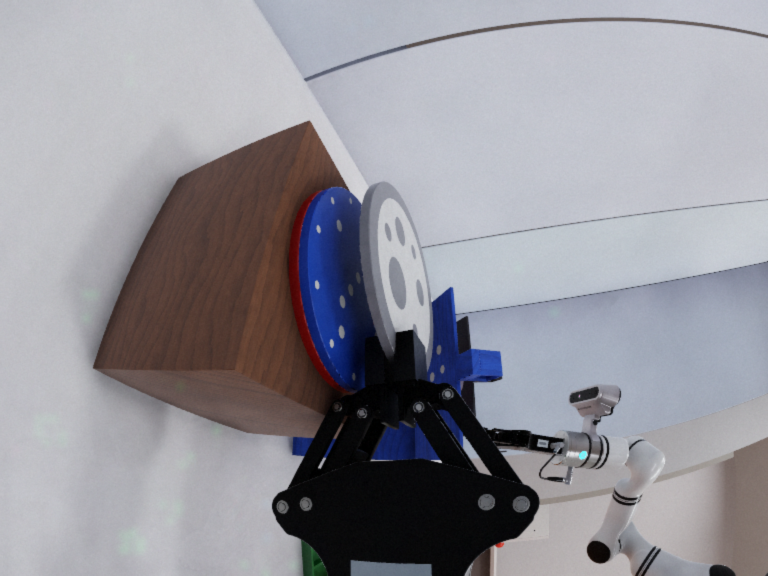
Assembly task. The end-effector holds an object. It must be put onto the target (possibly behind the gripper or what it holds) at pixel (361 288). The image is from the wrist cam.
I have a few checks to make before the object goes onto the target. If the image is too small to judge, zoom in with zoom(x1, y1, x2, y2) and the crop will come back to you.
zoom(160, 130, 520, 490)
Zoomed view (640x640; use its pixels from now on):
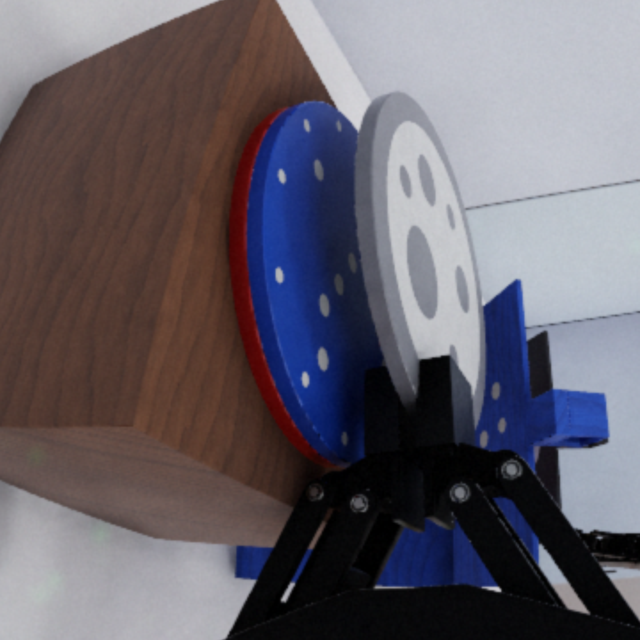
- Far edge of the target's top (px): [408, 273]
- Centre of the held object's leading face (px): [427, 268]
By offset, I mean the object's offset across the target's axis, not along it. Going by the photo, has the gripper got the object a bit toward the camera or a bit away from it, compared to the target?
A bit away from the camera, 11 mm.
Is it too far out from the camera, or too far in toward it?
Too far out from the camera, 11 mm.
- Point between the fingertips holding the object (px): [420, 363]
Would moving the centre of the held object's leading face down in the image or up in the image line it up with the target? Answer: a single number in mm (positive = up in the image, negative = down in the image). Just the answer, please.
-1
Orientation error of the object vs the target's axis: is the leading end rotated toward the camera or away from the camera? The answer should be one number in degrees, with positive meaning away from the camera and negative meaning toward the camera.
1.4
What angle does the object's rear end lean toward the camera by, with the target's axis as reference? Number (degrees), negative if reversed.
1.4
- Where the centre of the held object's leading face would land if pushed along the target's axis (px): [372, 276]
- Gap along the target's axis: 15 mm
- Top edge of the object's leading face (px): [396, 99]
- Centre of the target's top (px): [357, 281]
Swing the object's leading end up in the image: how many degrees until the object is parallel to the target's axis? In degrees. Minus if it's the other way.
1.4
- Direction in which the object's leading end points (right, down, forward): [-0.93, 0.17, 0.32]
